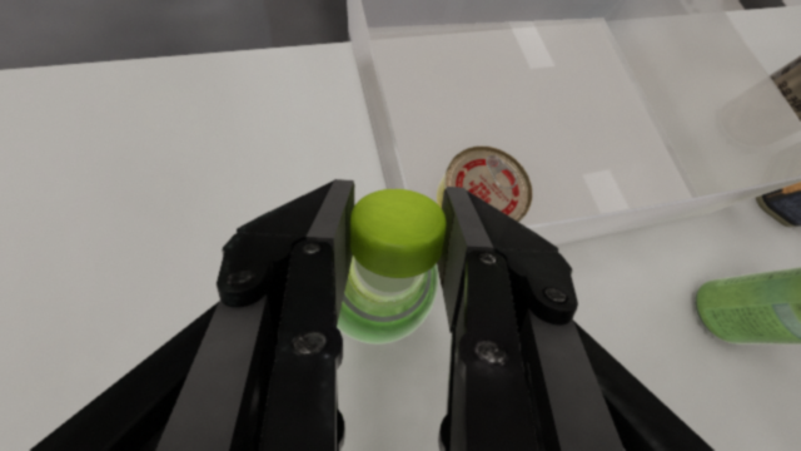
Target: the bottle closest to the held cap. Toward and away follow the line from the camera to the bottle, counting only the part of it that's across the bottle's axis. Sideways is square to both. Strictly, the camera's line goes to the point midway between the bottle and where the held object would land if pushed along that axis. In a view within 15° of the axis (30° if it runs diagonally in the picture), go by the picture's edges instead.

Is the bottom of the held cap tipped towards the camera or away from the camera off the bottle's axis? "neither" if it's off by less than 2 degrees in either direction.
towards
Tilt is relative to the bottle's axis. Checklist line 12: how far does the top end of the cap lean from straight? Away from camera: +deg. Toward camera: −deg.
28°
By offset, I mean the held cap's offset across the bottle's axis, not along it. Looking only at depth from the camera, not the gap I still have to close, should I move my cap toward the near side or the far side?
Toward the near side.
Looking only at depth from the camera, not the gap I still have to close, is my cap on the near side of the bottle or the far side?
It's on the far side.
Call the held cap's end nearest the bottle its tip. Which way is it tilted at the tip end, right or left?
right
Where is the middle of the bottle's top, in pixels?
(390, 256)
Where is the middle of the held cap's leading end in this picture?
(396, 243)
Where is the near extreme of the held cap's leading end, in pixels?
(375, 273)
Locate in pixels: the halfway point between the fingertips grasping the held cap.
(397, 220)
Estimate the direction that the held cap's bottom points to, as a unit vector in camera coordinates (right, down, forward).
[-0.07, 0.76, 0.64]
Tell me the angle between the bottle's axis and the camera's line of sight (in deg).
15
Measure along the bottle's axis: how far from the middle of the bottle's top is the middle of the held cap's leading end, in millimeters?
Unclear from nearly end-on: probably 8 to 21 mm. A look from the side would settle it.
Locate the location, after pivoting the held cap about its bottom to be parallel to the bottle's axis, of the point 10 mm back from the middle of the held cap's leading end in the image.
(400, 233)
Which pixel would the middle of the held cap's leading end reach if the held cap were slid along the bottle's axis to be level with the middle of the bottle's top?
(392, 251)
